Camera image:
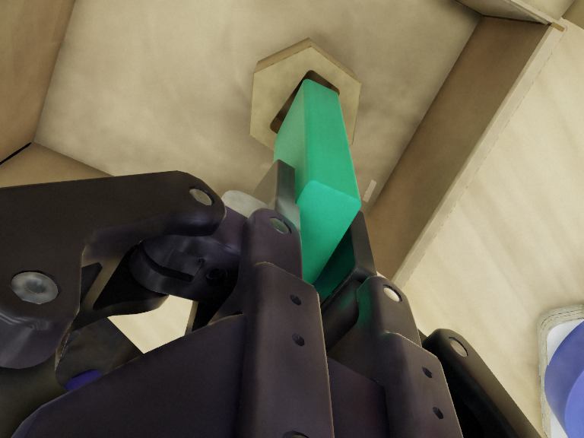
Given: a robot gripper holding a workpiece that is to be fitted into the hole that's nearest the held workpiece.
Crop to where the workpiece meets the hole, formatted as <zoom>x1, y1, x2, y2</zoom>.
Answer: <zoom>150, 0, 430, 280</zoom>
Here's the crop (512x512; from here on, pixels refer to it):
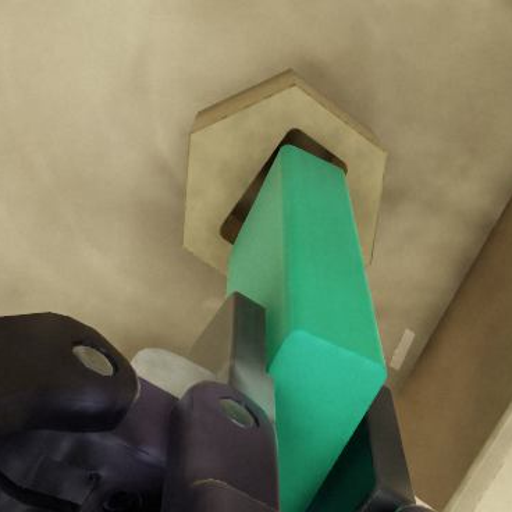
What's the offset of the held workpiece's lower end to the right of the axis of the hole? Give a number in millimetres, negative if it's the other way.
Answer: 0.7
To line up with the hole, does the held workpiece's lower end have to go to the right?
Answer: No
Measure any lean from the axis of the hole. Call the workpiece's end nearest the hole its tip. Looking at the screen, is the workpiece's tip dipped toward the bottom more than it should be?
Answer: No
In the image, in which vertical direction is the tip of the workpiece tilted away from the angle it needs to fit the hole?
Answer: Up
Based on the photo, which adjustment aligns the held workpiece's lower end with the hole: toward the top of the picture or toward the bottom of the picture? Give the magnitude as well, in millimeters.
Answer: Up, 1.8 mm
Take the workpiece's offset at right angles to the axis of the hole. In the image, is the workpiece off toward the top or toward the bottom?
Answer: Bottom
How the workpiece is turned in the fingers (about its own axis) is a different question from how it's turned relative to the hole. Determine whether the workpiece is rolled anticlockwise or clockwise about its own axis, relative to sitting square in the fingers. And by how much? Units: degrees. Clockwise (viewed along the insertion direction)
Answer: Anticlockwise, 10 degrees
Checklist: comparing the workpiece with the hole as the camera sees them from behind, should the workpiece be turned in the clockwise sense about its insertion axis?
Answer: Yes
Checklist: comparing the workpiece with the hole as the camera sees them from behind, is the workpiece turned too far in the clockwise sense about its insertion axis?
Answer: No
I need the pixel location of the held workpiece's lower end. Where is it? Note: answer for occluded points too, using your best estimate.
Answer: (286, 215)
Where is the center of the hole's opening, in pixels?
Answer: (282, 200)
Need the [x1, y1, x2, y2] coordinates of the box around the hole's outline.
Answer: [215, 124, 351, 273]
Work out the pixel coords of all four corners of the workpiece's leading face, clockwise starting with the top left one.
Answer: (283, 140), (348, 171), (288, 284), (227, 257)
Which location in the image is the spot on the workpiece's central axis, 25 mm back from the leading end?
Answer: (288, 257)
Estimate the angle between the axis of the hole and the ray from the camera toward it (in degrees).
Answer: 12 degrees
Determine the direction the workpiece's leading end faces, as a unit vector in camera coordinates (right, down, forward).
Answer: [0.01, -0.50, 0.87]
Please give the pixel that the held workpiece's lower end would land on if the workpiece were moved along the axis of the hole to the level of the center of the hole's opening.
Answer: (285, 209)
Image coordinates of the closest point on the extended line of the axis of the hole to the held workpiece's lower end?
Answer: (283, 206)
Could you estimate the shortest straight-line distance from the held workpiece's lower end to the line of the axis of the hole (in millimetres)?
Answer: 2.0 mm
